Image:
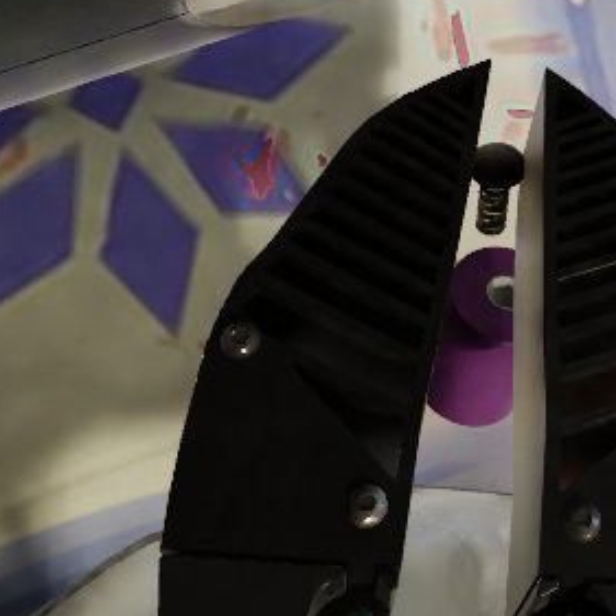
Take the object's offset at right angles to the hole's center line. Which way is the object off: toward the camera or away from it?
Toward the camera, 5 mm.
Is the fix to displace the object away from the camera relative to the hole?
Yes
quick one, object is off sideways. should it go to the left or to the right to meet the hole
to the right
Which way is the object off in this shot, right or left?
It's off to the left.
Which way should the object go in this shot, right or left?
It should go right.
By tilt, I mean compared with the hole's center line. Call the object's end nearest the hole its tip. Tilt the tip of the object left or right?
Left
